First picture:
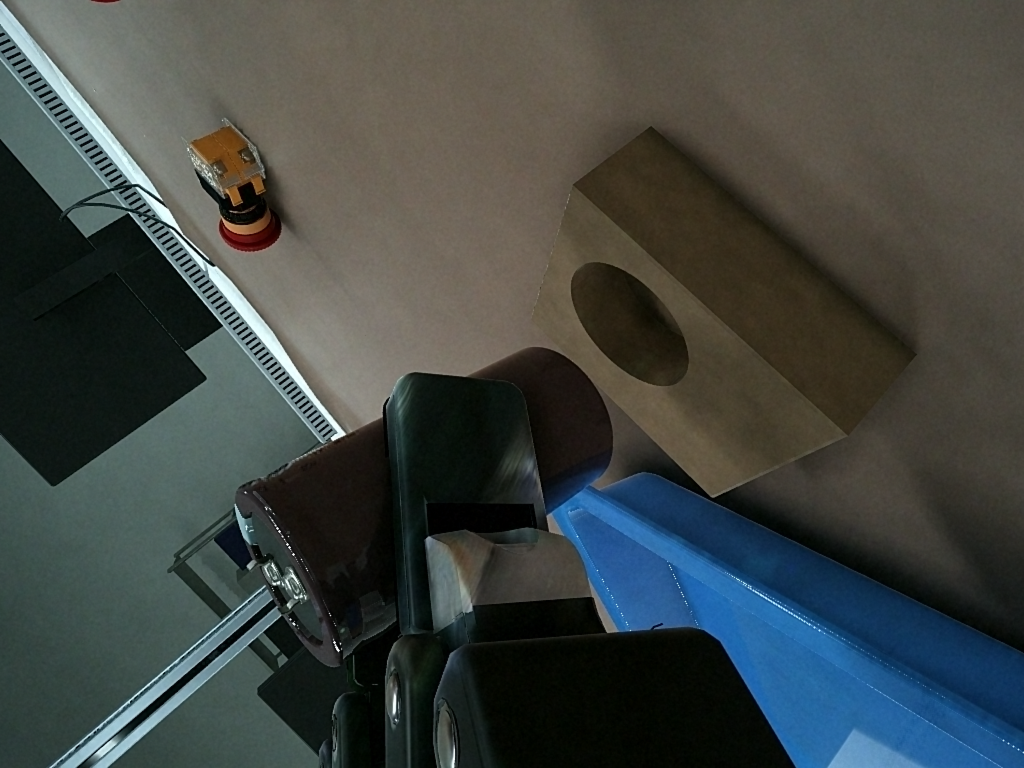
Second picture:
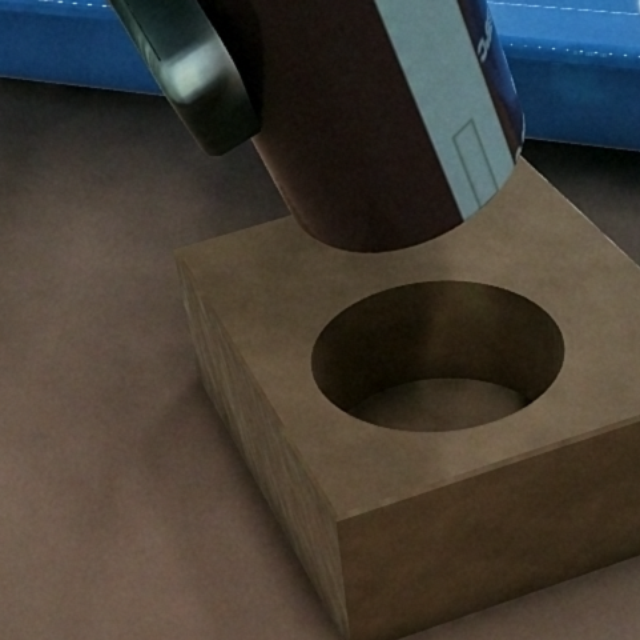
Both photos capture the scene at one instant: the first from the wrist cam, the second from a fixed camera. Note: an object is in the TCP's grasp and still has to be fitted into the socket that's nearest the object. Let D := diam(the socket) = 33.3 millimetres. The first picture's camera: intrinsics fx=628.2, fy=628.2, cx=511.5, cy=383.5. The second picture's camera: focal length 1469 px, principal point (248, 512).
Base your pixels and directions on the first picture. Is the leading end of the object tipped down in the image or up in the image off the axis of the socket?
down
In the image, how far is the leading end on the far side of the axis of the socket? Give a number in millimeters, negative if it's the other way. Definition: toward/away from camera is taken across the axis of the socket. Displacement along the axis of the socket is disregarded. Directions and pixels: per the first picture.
-1.6
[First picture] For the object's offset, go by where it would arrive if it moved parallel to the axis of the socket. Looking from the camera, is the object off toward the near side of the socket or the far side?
Near side
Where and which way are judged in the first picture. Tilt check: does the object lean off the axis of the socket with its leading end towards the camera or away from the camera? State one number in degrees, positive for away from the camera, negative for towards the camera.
+18
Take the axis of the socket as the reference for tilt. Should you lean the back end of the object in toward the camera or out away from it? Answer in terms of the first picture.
away
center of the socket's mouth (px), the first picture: (626, 326)
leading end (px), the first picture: (557, 414)
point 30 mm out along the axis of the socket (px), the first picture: (529, 412)
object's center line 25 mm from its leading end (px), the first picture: (463, 470)
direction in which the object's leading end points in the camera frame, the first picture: [0.72, -0.38, 0.58]
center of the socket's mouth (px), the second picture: (436, 351)
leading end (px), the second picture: (404, 161)
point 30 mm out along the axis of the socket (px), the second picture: (425, 146)
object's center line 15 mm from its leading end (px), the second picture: (365, 69)
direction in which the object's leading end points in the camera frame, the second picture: [0.38, 0.52, 0.76]
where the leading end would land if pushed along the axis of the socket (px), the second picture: (416, 337)
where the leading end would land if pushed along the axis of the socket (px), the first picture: (641, 338)
